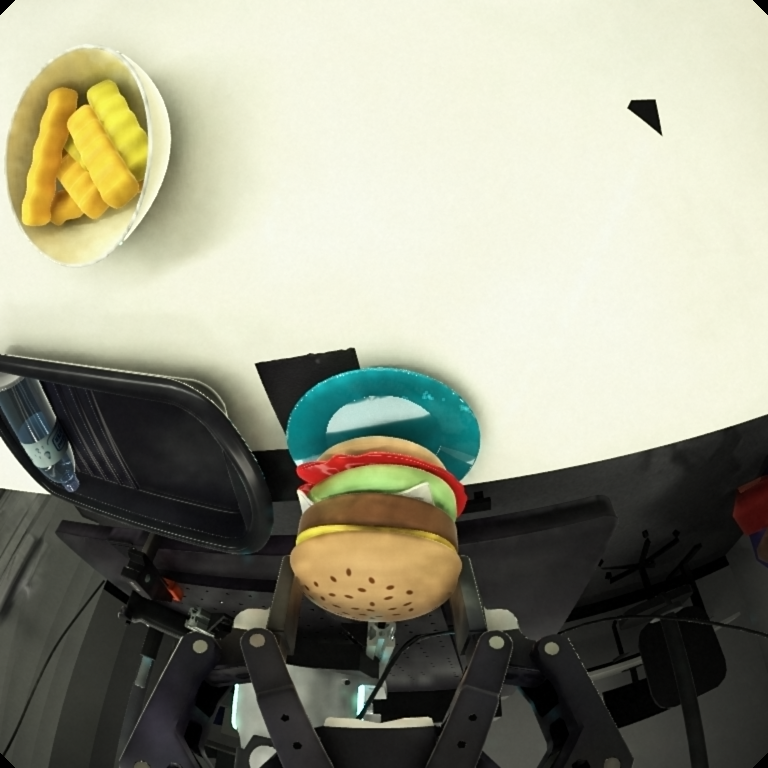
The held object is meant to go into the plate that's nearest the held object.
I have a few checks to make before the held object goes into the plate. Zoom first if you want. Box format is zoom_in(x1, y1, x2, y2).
zoom_in(180, 250, 590, 660)
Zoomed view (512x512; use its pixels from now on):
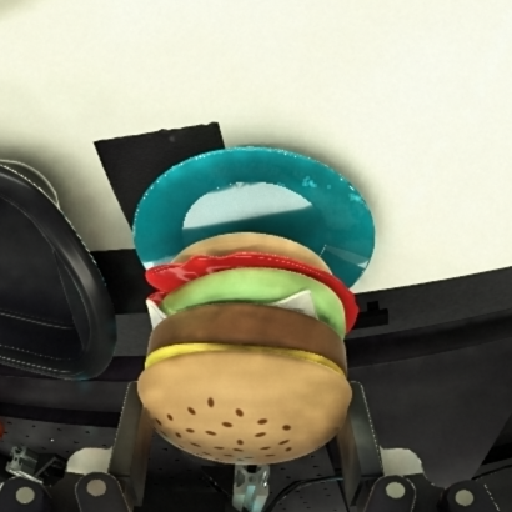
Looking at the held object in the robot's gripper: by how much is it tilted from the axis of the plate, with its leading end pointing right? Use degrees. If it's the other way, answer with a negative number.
-1
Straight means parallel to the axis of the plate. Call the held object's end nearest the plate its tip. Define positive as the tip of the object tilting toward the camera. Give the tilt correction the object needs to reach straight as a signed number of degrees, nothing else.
-5
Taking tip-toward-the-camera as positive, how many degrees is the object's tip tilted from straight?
5 degrees
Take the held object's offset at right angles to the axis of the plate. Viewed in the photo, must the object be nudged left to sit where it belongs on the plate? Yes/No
No
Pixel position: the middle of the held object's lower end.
[249, 280]
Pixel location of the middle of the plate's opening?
[253, 249]
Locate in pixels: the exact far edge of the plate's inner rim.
[249, 315]
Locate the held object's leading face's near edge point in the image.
[252, 229]
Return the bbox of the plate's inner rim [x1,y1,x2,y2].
[140, 154, 367, 315]
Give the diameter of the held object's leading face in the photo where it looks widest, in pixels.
154
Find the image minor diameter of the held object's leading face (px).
88
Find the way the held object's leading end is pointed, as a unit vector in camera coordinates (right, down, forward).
[0.03, -0.66, 0.75]
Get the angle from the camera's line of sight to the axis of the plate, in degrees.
47
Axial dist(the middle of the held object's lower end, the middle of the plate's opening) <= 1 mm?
No
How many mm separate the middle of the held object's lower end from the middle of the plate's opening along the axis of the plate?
15.4 mm
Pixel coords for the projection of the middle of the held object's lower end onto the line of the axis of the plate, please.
[252, 278]
